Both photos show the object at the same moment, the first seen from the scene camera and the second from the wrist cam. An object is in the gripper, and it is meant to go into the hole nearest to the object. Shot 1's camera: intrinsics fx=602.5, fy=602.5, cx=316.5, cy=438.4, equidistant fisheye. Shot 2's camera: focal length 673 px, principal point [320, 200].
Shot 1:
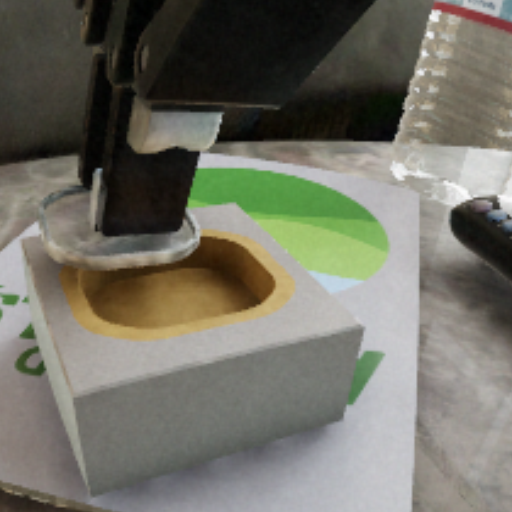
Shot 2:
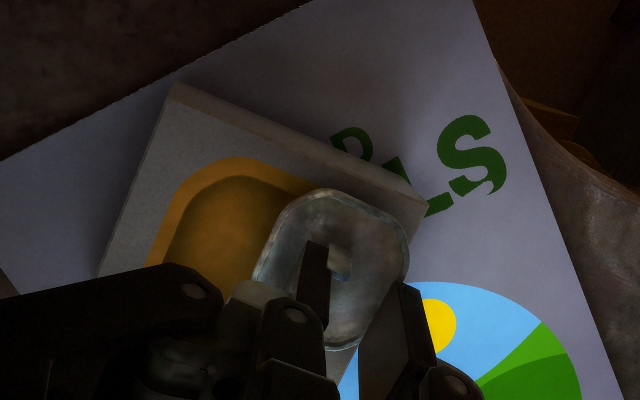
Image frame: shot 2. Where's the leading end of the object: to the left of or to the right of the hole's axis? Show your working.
Leading end at [329, 269], hole at [245, 267]
Gap along the axis ≈ 6.4 mm
Pushed straight in, it lands at [325, 259]
Its miss has a component of 79.3 px to the right
Scale that way ≈ 3.94 px/mm
Offset = 79.3 / 3.94 = 20.1 mm
Answer: Right

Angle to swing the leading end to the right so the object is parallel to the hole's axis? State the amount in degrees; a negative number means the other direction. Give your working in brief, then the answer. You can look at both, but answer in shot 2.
Leading end at [329, 269]
10 mm back along its center line: [327, 286]
If it were straight, that would be at [336, 285]
The difference has a component of 8.6 px to the left
At about 4.28 px/mm, that's 8.6 / 4.28 = 2.0 mm
Its back end leans asin(2.0 / 10) = 12° that way, so its leading end points to the right
Answer: -12
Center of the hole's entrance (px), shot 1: [175, 275]
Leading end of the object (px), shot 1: [117, 227]
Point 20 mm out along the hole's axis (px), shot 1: [177, 199]
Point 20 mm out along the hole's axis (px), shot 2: [249, 301]
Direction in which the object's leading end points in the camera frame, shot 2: [0.06, -0.31, 0.95]
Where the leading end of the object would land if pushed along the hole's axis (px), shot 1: [118, 250]

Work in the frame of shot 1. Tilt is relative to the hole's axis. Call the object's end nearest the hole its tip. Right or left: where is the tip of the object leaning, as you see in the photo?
left
